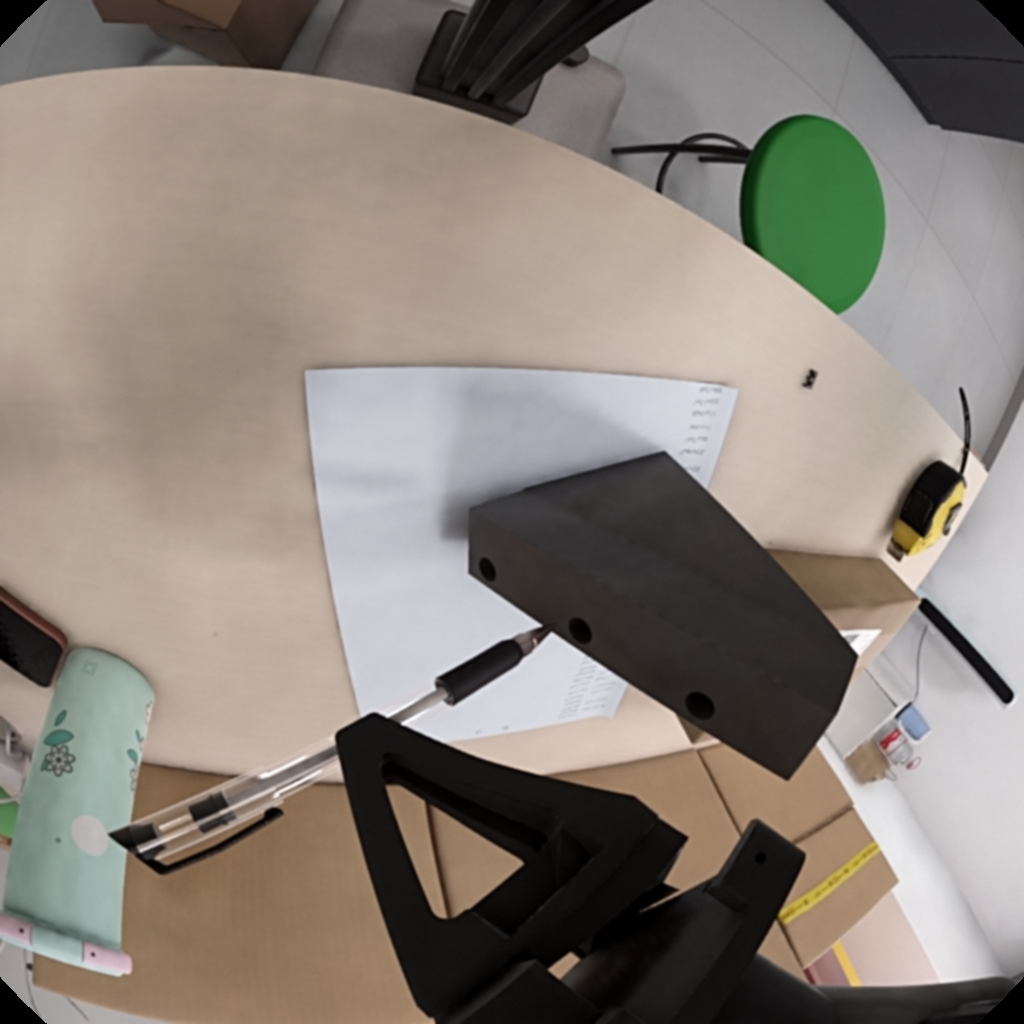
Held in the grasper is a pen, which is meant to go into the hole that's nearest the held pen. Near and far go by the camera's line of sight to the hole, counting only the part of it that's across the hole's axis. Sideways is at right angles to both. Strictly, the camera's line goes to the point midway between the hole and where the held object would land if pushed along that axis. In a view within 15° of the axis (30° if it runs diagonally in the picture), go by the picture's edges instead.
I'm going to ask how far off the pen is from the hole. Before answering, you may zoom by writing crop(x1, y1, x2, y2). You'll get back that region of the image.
crop(470, 540, 610, 680)
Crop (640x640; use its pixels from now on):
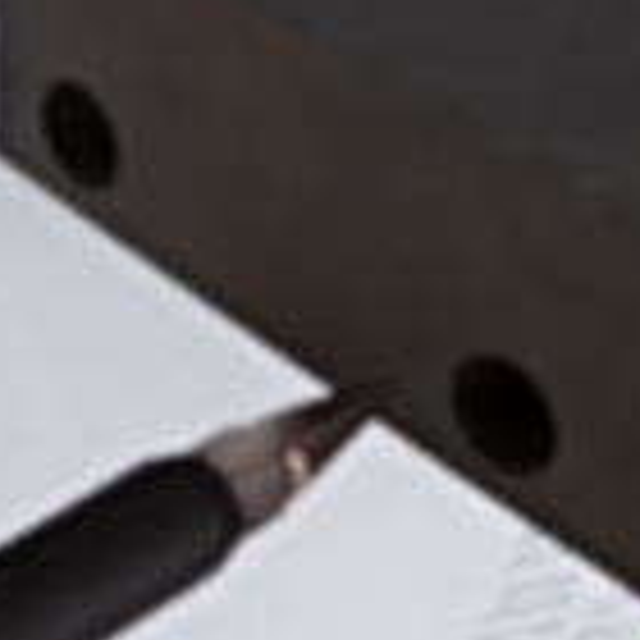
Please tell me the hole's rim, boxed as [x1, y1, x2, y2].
[450, 352, 558, 478]
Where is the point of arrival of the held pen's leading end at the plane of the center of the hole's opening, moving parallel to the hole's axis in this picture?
[454, 344]
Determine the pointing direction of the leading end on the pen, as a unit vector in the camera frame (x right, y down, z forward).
[0.72, -0.28, 0.64]
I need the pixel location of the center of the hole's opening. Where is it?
[503, 415]
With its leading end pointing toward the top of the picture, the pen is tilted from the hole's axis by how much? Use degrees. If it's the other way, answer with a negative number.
1
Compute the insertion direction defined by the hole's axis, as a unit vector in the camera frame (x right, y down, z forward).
[0.73, -0.27, 0.63]
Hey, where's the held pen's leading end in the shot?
[397, 380]
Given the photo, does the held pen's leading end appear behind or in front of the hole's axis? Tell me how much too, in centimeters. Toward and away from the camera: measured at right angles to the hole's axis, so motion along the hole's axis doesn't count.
Behind, 0.03 cm
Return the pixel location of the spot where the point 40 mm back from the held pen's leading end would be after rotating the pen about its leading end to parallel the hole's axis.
[19, 604]
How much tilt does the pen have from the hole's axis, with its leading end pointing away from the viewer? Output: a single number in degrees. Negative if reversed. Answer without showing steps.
0
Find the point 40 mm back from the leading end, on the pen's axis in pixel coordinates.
[26, 612]
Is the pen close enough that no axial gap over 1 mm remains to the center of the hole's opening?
No
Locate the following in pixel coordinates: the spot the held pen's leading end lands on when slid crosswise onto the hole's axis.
[447, 453]
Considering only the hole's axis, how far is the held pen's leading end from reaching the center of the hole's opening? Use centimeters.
0.72 cm
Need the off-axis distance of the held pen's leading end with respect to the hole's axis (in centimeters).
0.73 cm
